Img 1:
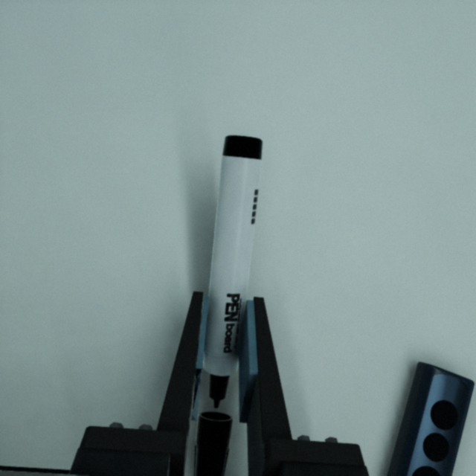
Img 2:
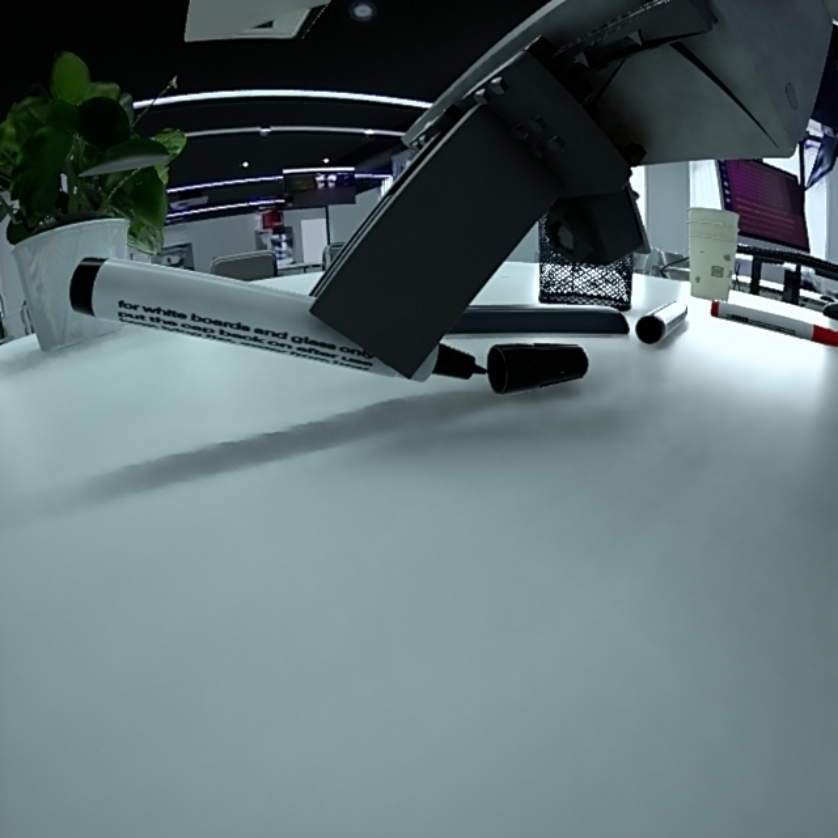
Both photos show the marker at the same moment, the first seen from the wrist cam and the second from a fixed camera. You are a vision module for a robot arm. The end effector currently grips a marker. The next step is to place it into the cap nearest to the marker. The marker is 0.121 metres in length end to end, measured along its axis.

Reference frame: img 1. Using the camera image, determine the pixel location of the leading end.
(216, 406)
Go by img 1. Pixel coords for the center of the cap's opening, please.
(215, 416)
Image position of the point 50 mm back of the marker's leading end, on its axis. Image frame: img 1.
(226, 303)
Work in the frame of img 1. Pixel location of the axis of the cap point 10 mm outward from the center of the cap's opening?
(218, 393)
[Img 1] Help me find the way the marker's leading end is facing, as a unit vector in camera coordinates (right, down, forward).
[-0.10, 0.98, 0.18]
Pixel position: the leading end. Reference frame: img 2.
(485, 371)
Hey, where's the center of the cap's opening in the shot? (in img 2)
(496, 370)
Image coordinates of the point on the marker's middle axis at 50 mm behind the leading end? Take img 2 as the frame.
(324, 331)
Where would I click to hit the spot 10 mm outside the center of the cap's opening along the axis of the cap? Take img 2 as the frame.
(466, 373)
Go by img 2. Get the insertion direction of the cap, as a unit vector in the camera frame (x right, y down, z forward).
[0.97, -0.14, 0.22]
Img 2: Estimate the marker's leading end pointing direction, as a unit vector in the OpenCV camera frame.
[0.91, 0.17, 0.38]
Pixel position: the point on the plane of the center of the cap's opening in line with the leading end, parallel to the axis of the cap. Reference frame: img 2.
(496, 370)
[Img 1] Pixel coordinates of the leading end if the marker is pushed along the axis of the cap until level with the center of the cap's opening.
(215, 415)
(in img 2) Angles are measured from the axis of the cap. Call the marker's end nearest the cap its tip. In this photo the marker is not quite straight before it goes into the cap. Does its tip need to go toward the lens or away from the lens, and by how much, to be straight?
Toward the lens, 9°
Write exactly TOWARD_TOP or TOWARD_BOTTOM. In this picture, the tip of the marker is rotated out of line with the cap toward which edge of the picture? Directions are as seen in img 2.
TOWARD_BOTTOM
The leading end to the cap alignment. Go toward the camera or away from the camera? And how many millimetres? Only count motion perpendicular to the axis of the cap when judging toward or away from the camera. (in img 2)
0 mm
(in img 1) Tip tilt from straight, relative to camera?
20° away from the camera.
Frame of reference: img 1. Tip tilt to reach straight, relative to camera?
20° toward the camera.
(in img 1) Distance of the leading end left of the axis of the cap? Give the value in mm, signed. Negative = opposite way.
0
